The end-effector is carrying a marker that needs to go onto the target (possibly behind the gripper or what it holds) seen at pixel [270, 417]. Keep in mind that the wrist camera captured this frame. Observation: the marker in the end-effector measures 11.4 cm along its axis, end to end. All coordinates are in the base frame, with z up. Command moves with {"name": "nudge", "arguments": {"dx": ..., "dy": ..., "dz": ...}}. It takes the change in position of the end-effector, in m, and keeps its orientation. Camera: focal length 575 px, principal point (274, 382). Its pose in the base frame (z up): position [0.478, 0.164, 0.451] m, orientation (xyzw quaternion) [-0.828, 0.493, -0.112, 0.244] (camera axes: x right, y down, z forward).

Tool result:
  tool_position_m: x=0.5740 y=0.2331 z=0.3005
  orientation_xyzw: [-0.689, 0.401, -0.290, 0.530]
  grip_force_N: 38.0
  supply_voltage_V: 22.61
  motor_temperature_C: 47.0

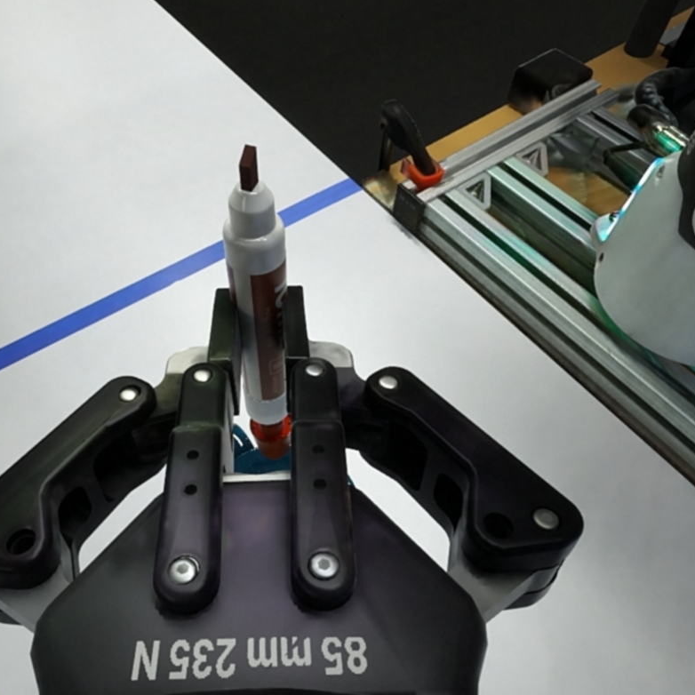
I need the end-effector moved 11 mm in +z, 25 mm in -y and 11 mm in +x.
{"name": "nudge", "arguments": {"dx": 0.0110, "dy": -0.0250, "dz": 0.0110}}

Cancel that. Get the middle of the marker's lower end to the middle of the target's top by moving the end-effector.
{"name": "nudge", "arguments": {"dx": 0.0003, "dy": -0.0003, "dz": -0.0102}}
